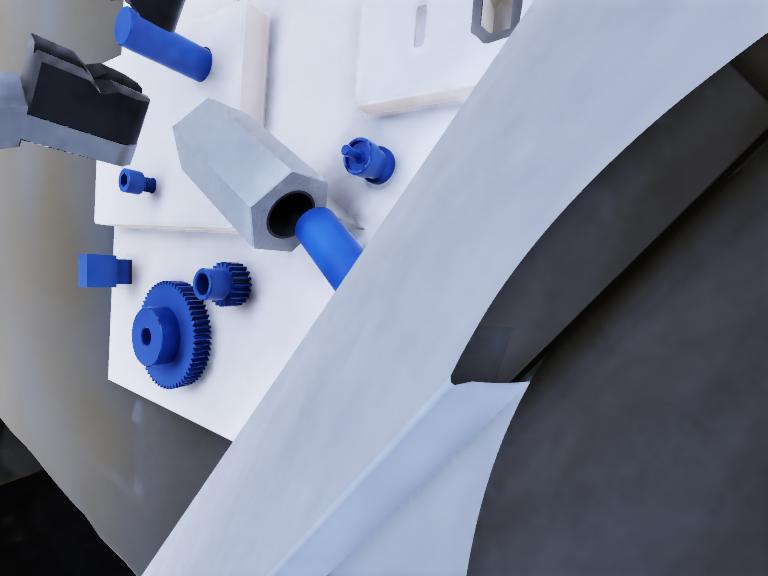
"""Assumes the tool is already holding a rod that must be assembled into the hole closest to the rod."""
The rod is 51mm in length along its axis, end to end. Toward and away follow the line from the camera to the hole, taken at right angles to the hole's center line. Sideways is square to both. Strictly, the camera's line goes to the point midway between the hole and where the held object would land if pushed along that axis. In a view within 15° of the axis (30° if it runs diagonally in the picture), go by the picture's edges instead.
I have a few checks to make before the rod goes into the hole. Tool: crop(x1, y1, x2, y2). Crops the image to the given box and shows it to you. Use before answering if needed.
crop(200, 140, 370, 310)
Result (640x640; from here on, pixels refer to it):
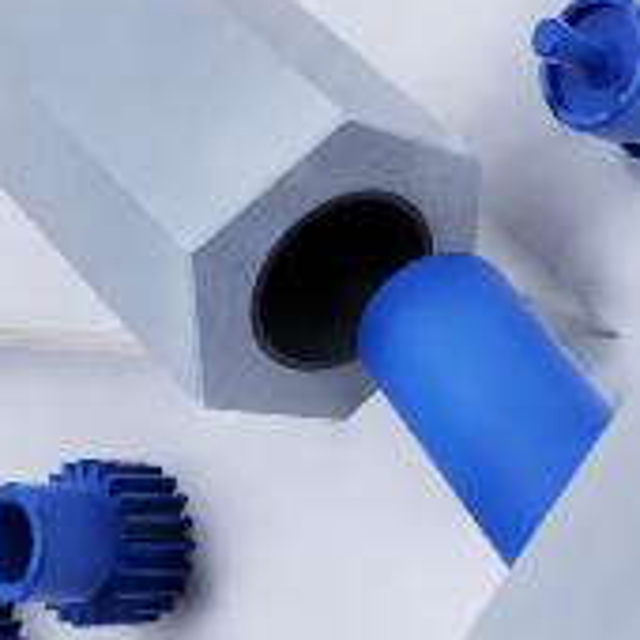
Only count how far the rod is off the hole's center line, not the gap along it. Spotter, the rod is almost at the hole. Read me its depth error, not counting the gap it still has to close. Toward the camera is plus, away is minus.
-6 mm
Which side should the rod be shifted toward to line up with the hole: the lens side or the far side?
the lens side
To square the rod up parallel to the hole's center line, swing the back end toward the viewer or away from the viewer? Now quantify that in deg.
Away, 7°
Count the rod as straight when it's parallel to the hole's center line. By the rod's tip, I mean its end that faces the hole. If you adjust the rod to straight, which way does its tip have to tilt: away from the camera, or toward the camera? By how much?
Toward the camera, 7 degrees
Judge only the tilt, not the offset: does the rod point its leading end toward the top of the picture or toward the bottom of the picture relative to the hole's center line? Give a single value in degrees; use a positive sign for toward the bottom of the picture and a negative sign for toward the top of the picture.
-7
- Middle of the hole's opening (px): x=345, y=283
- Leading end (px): x=432, y=318
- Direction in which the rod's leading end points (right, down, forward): [-0.54, -0.66, 0.53]
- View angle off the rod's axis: 45°
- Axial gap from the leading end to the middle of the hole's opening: 4 mm
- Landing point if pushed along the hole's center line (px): x=405, y=293
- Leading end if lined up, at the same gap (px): x=372, y=310
